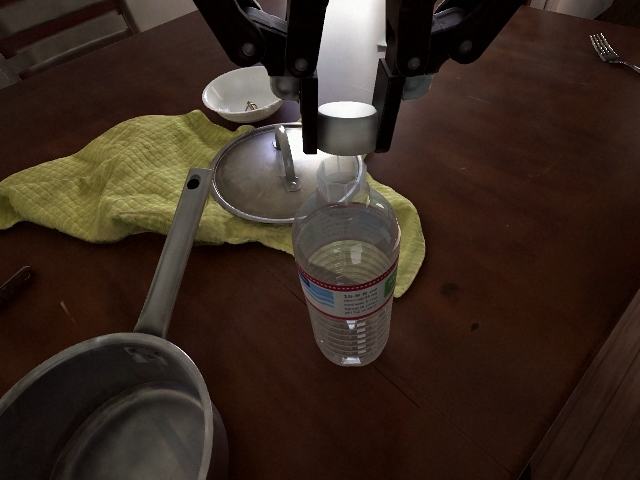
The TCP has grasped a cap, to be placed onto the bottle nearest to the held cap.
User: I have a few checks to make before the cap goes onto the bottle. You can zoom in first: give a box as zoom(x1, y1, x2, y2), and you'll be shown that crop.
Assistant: zoom(270, 100, 390, 220)
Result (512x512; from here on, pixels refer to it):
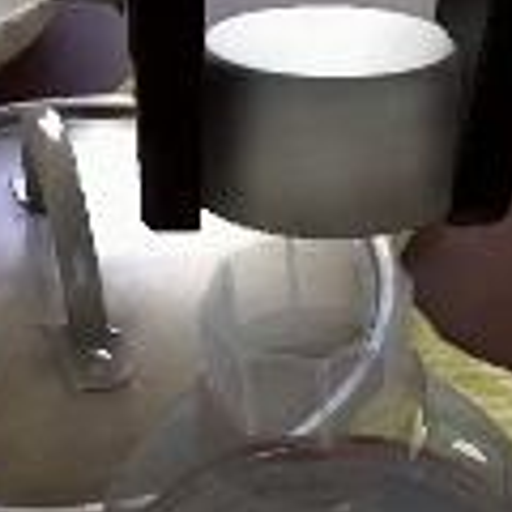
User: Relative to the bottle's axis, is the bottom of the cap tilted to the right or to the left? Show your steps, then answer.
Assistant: Bottom at [324, 190]
10 mm back along its center line: [328, 102]
If it were straight, that would be at [320, 114]
The difference has a component of 8.1 px to the right
At about 9.22 px/mm, that's 8.1 / 9.22 = 0.9 mm
Its top leans asin(0.9 / 10) = 5° that way, so its bottom points to the left
Final answer: left
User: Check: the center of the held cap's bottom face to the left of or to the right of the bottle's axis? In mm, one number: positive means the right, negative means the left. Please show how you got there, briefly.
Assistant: Bottom at [324, 190], bottle at [304, 295]
Gap along the axis ≈ 8.2 mm
Pushed straight on, it lands at [326, 248]
Its miss has a component of 25.2 px to the right
Scale that way ≈ 8.67 px/mm
Offset = 25.2 / 8.67 = 2.9 mm
Final answer: +2.9
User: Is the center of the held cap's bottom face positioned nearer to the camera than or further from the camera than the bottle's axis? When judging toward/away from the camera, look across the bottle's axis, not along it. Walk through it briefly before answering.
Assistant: Bottom at [324, 190], bottle at [304, 295]
Gap along the axis ≈ 8.2 mm
Pushed straight on, it lands at [326, 248]
Its miss has a component of 45.7 px further from the camera
Scale that way ≈ 5.6 px/mm
Offset = 45.7 / 5.6 = 8.2 mm
Final answer: further
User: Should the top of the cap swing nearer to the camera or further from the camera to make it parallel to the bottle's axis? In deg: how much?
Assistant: nearer, 16 degrees
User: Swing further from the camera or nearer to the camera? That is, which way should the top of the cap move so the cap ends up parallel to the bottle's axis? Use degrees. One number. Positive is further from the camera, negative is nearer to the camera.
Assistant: -16
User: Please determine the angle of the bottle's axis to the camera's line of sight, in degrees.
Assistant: 50 degrees
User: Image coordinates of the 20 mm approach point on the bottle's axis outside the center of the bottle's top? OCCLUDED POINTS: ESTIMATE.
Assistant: [295, 146]
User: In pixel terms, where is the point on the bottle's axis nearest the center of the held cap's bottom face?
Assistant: [300, 238]
